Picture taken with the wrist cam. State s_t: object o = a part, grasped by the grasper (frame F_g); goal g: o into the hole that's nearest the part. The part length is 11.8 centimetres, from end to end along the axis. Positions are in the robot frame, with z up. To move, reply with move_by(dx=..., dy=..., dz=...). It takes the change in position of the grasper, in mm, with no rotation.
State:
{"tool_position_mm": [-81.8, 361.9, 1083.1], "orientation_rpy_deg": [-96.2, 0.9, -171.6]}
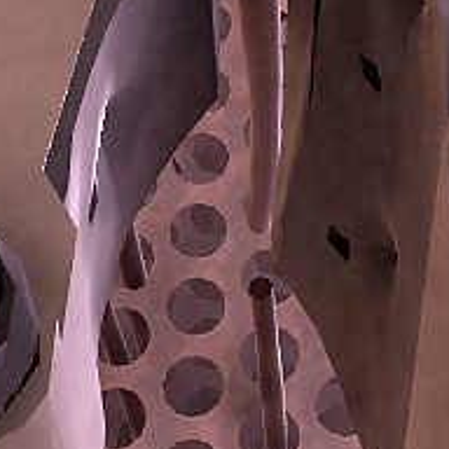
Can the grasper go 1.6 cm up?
move_by(dx=0.0, dy=0.0, dz=16.0)
